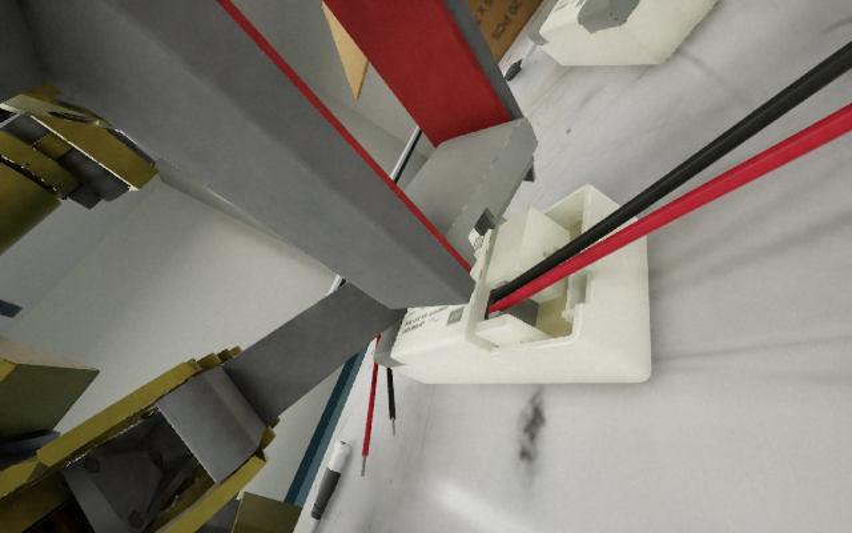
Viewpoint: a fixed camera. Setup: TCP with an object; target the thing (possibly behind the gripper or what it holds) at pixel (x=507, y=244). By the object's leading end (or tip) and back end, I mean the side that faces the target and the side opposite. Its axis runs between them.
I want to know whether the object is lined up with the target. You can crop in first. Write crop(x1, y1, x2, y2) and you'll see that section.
crop(370, 120, 620, 370)
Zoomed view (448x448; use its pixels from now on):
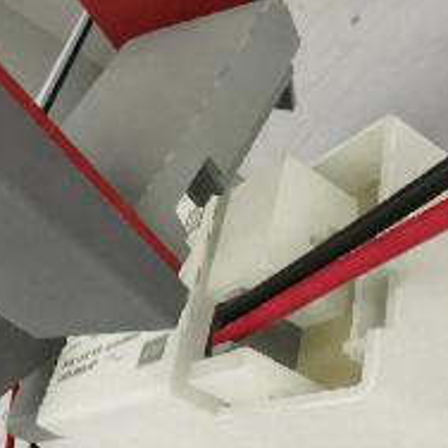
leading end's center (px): (183, 200)
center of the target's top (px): (245, 222)
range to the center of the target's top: 8.2 cm
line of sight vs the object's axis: 55 degrees
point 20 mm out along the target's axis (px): (128, 151)
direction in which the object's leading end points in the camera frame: [0.55, 0.61, 0.57]
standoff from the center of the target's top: 8.8 mm
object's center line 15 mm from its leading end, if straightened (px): (95, 147)
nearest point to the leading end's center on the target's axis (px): (195, 192)
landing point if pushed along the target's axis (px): (231, 229)
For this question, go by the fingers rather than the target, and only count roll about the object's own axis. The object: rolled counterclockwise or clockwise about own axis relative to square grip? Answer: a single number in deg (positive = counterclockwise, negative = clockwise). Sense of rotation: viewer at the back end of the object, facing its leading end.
-12
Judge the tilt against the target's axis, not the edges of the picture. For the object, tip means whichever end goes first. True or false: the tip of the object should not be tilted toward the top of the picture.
False
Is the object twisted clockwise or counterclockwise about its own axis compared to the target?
clockwise
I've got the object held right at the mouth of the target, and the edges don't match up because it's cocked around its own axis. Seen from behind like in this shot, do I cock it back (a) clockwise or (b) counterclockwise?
b
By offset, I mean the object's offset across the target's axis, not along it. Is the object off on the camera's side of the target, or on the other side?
the other side
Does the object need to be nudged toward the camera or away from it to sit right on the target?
Toward it
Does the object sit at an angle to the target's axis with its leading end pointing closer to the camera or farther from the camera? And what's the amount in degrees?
farther, 19 degrees
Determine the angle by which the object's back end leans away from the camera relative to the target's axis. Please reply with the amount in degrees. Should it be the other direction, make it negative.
-19
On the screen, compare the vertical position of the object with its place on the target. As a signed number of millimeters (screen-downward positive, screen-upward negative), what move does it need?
-1.9 mm
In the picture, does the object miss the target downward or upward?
It misses downward in the picture.
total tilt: 27 degrees
